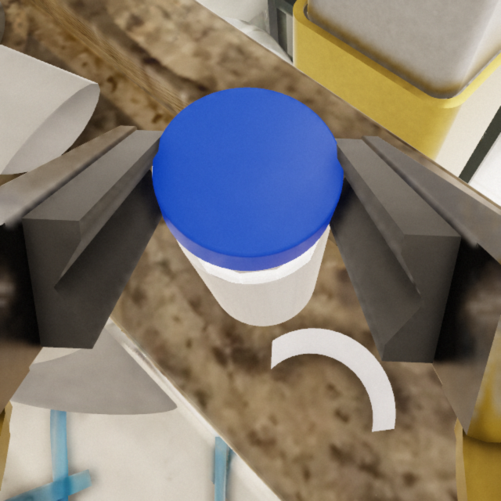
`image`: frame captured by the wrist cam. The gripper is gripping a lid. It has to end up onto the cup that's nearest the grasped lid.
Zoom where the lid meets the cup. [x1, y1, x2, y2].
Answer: [100, 20, 380, 300]
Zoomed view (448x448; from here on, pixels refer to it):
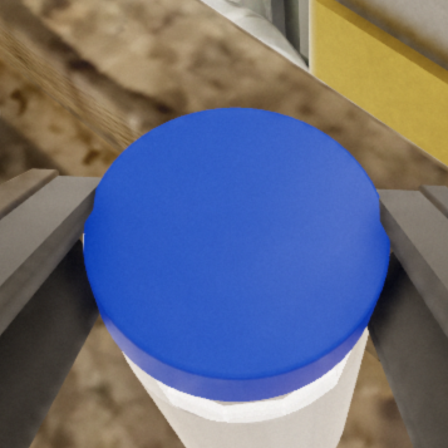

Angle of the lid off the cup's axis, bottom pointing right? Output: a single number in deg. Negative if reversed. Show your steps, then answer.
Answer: Bottom at (236, 265)
10 mm back along its center line: (237, 234)
If it were straight, that would be at (230, 231)
The difference has a component of 6.4 px right
At about 6.78 px/mm, that's 6.4 / 6.78 = 0.9 mm
Its top leans asin(0.9 / 10) = 5° that way, so its bottom points left
Answer: -5

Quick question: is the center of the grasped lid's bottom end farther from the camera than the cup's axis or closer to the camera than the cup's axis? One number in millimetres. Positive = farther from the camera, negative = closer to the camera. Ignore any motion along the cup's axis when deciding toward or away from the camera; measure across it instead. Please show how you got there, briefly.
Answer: Bottom at (236, 265), cup at (243, 304)
Gap along the axis ≈ 10.4 mm
Pushed straight on, it lands at (241, 295)
Its miss has a component of 9.0 px farther from the camera
Scale that way ≈ 5.19 px/mm
Offset = 9.0 / 5.19 = 1.7 mm
Answer: +1.7

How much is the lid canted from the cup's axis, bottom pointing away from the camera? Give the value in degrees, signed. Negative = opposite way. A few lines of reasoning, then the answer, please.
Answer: If it were straight, the lid would be seen about 30° from end-on
It's seen about 27° from end-on
Its top leans 30 - 27 = 3° closer to the camera, so its bottom points farther from the camera
Answer: +3
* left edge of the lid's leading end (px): (93, 284)
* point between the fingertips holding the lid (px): (236, 242)
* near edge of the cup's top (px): (262, 412)
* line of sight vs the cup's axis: 27°
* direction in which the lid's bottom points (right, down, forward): [-0.02, 0.34, 0.94]
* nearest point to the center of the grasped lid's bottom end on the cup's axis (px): (237, 274)
